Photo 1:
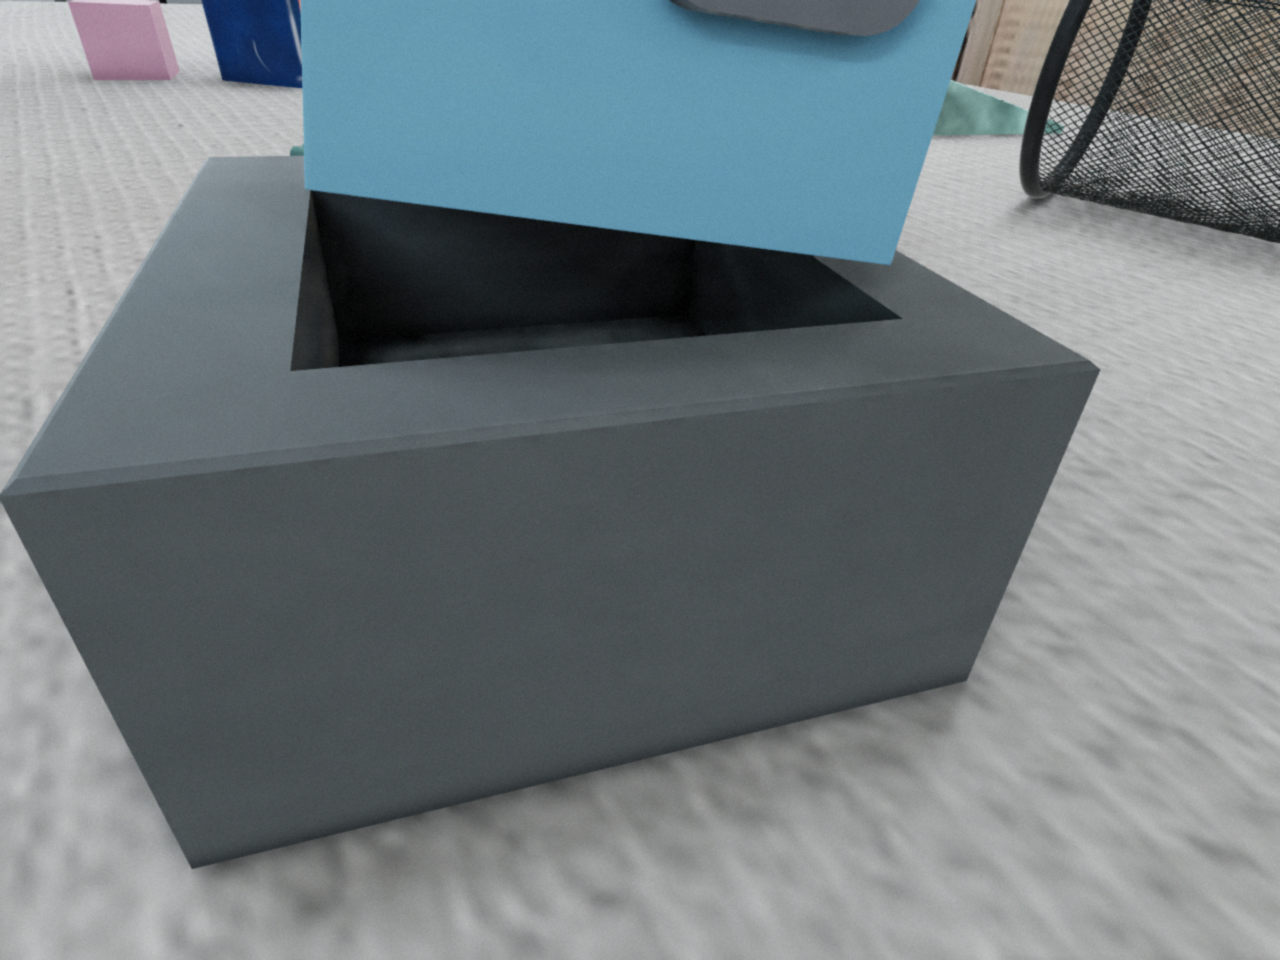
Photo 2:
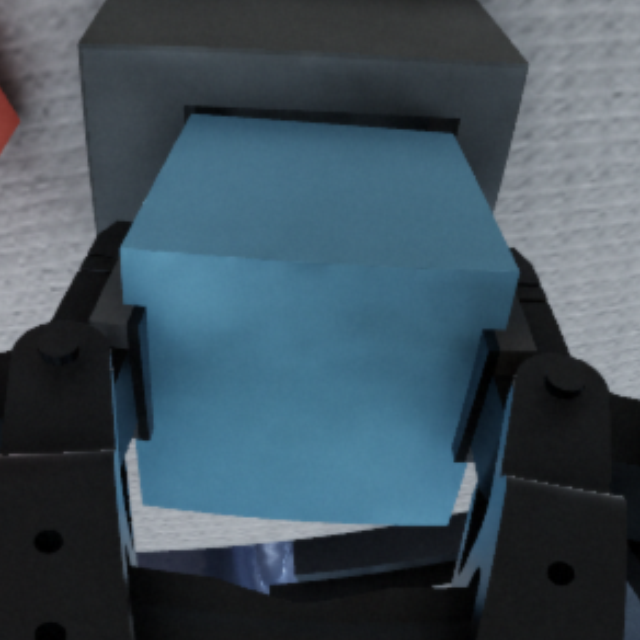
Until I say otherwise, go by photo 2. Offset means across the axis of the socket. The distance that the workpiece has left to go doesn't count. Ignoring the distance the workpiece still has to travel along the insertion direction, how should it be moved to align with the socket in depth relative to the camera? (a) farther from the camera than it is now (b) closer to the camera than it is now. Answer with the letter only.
a
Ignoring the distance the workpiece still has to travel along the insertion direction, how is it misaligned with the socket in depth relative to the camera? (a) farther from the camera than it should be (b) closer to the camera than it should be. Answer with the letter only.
b
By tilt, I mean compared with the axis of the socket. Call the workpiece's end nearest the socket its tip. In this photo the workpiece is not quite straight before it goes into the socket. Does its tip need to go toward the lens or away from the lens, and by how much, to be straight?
Toward the lens, 10°
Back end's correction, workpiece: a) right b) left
a
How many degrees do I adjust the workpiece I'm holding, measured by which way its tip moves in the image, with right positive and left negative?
-3°
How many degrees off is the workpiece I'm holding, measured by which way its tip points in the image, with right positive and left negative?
3°
